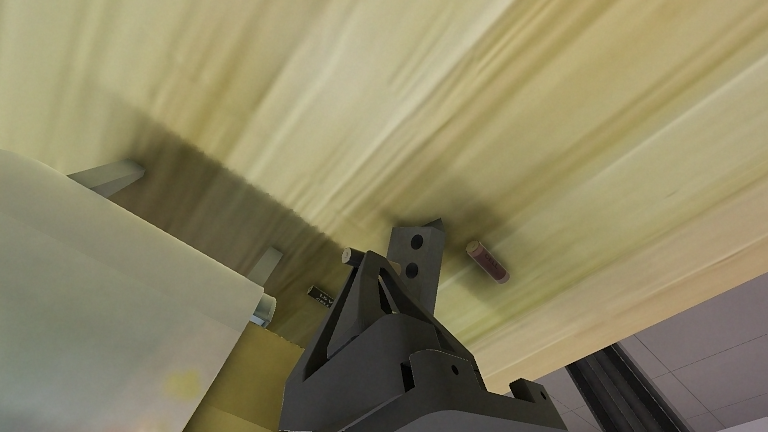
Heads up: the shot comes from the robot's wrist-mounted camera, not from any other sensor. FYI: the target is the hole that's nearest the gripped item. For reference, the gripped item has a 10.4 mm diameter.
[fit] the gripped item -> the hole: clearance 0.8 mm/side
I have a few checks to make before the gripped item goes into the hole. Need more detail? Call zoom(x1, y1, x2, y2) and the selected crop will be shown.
zoom(350, 230, 450, 330)
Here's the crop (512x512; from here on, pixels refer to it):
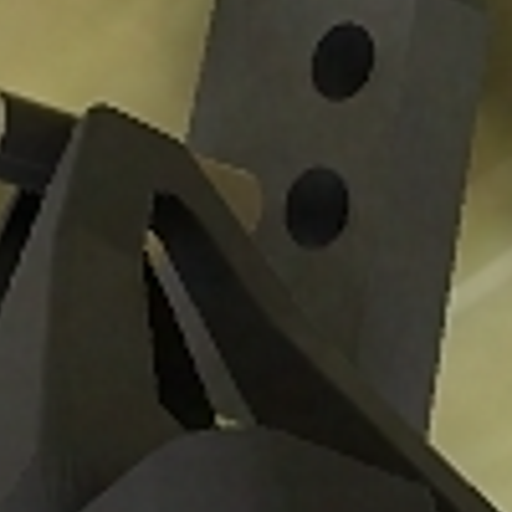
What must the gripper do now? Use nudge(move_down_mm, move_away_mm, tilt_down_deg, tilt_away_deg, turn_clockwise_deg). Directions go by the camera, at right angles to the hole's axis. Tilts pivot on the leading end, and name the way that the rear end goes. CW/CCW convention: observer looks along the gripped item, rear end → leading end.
nudge(-3.2, -0.3, 1, -2, 0)
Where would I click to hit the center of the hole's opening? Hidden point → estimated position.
(316, 207)
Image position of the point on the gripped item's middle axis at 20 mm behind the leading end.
(128, 175)
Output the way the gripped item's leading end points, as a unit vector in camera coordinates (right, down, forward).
[0.72, 0.34, 0.61]
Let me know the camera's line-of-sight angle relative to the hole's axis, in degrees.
41
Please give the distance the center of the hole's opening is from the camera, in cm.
19.9 cm
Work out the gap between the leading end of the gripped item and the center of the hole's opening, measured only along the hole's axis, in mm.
15
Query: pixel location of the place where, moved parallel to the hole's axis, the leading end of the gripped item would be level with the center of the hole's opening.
(308, 228)
